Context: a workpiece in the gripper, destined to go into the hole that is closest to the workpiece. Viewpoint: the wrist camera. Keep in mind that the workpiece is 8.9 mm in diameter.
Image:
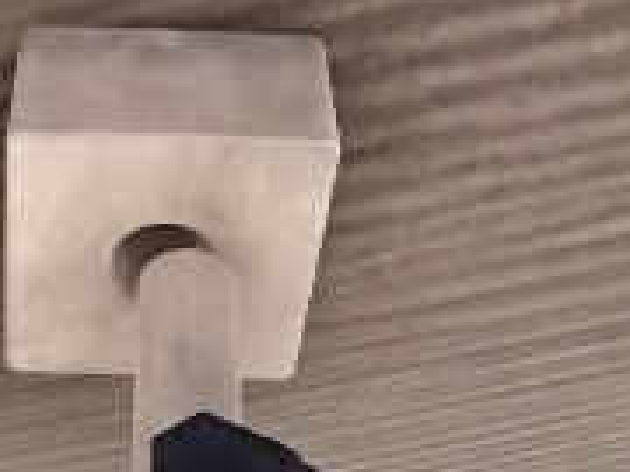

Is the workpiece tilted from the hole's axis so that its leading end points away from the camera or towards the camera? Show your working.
Leading end at (188, 278)
10 mm back along its center line: (187, 364)
If it were straight, that would be at (189, 358)
The difference has a component of 5.8 px away from the camera
At about 7.94 px/mm, that's 5.8 / 7.94 = 0.7 mm
Its tail end leans asin(0.7 / 10) = 4° that way, so its leading end points towards the camera
Final answer: Towards
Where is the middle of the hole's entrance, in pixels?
(164, 267)
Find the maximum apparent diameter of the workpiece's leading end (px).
98
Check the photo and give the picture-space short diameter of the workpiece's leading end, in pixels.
66
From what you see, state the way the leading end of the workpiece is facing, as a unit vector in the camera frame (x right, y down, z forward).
[0.03, -0.79, 0.61]
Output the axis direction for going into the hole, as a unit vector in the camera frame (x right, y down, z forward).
[0.01, -0.75, 0.67]
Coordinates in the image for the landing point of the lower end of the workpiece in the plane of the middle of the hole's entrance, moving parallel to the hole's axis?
(188, 266)
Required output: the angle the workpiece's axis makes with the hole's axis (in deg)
4
